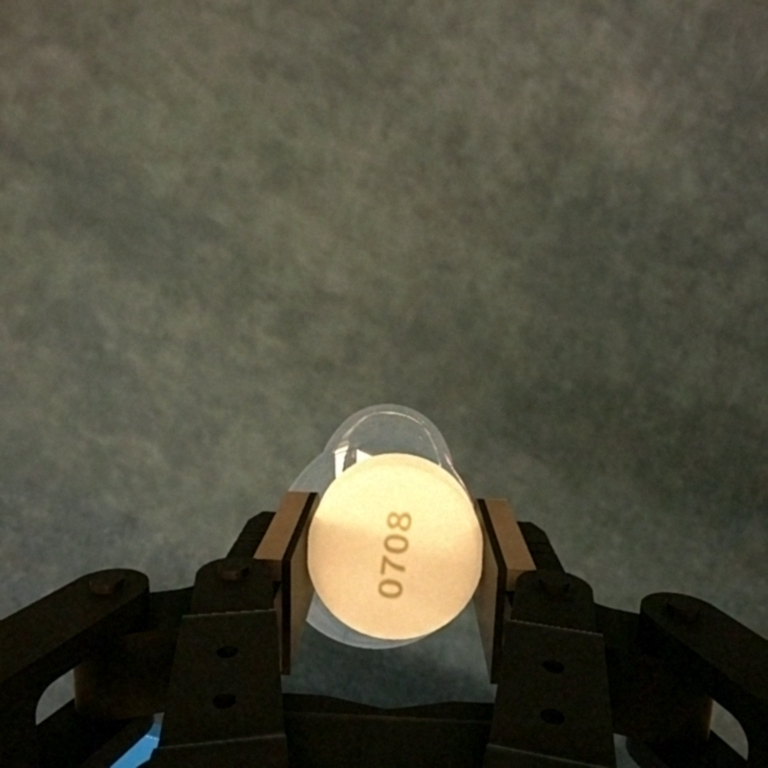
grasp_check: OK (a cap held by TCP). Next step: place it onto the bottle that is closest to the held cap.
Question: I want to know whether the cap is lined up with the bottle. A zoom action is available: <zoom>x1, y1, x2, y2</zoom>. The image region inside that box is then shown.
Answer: <zoom>210, 320, 610, 720</zoom>
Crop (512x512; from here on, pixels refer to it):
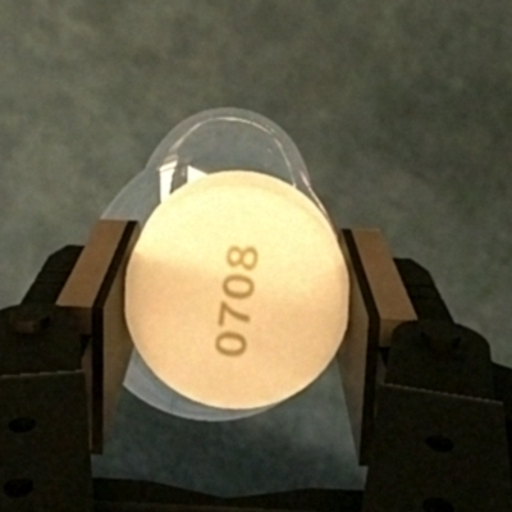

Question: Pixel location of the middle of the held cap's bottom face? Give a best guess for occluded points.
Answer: (237, 270)

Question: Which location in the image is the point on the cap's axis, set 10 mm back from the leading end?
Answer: (237, 288)

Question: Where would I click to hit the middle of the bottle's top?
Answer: (205, 340)

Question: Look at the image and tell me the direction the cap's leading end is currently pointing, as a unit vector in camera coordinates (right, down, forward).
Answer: [0.03, -0.07, 1.00]

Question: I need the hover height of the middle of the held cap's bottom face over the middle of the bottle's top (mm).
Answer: 7.7 mm

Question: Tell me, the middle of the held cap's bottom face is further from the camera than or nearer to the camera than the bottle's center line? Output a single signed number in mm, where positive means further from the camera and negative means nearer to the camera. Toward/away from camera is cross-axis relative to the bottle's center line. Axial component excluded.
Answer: -15.7

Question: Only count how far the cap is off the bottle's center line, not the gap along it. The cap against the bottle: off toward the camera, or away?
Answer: toward the camera

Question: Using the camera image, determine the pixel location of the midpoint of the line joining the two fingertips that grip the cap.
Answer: (236, 290)

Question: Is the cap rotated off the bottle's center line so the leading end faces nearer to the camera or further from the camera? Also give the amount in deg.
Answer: nearer, 1°

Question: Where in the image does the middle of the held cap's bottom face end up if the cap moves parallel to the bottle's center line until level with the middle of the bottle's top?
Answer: (238, 259)

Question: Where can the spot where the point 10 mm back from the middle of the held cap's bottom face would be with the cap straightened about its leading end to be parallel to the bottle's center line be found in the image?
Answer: (236, 287)

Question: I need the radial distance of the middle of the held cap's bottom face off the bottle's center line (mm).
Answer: 16.3 mm
